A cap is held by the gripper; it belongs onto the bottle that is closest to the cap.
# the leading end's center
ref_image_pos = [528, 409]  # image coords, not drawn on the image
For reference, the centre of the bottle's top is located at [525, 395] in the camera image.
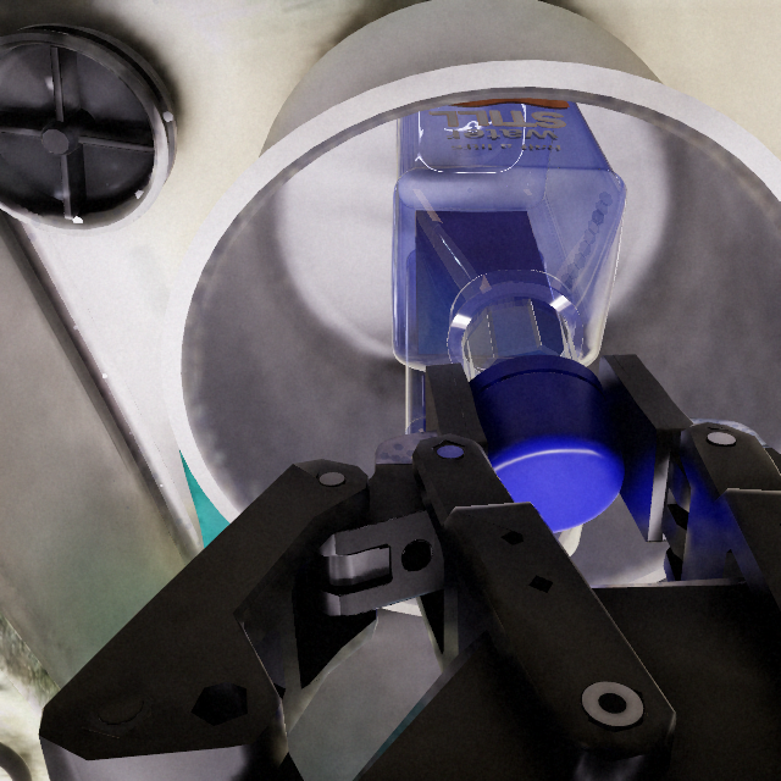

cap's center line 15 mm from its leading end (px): [540, 464]
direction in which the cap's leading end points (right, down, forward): [-0.05, -0.71, 0.70]
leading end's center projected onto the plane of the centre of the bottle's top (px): [525, 394]
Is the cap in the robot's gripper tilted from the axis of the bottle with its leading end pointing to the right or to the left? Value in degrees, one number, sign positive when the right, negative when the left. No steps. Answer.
-1
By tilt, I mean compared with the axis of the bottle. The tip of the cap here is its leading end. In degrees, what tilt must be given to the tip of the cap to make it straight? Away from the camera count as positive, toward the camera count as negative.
+10°
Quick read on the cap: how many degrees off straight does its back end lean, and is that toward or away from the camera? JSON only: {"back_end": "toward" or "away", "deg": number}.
{"back_end": "away", "deg": 10}
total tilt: 10°
